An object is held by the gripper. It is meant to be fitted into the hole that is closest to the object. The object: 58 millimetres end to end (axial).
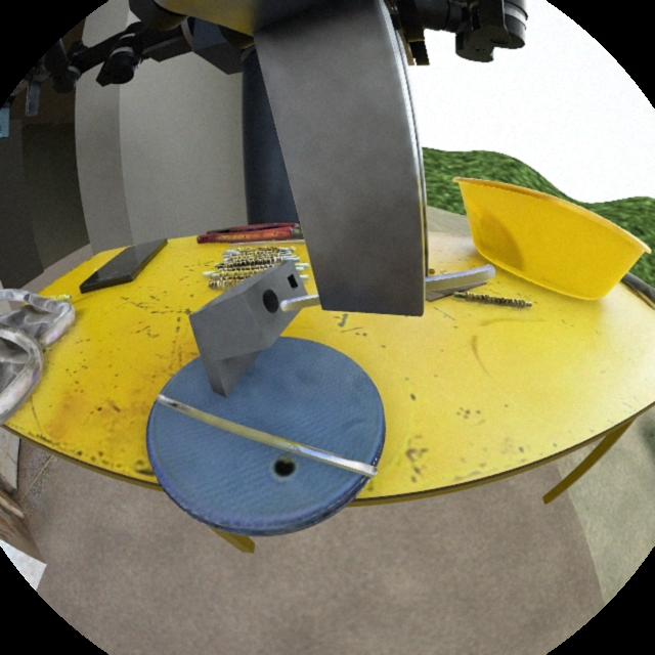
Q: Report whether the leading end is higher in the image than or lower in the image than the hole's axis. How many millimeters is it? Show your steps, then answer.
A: Leading end at (282, 306), hole at (271, 301)
Gap along the axis ≈ 3.0 mm
Pushed straight in, it lands at (274, 309)
Its miss has a component of 8.7 px toward the bottom of the picture
Scale that way ≈ 3.34 px/mm
Offset = 8.7 / 3.34 = 2.6 mm
Answer: lower, 2.6 mm

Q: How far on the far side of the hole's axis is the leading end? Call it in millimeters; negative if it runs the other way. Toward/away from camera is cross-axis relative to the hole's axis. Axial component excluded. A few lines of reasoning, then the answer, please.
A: Leading end at (282, 306), hole at (271, 301)
Gap along the axis ≈ 3.0 mm
Pushed straight in, it lands at (274, 309)
Its miss has a component of 0.7 px to the far side
Scale that way ≈ 1.84 px/mm
Offset = 0.7 / 1.84 = 0.4 mm
Answer: +0.4

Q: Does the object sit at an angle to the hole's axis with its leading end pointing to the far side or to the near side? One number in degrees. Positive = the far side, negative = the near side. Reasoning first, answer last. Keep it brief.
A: If it were straight, the object would be seen about 58° from end-on
It's seen about 54° from end-on
Its back end leans 58 - 54 = 4° to the near side, so its leading end points to the far side
Answer: +4

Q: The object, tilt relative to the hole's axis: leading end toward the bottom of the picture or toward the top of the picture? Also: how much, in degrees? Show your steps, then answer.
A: Leading end at (282, 306)
50 mm back along its center line: (463, 278)
If it were straight, that would be at (456, 254)
The difference has a component of 23.9 px toward the bottom of the picture
At about 4.26 px/mm, that's 23.9 / 4.26 = 5.6 mm
Its back end leans asin(5.6 / 50) = 6° that way, so its leading end points toward the top of the picture
Answer: up, 6°

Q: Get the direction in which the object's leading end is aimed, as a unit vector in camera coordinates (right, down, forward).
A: [-0.88, 0.10, 0.46]

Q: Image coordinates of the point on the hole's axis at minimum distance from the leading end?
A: (279, 298)

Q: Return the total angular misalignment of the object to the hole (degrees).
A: 8°
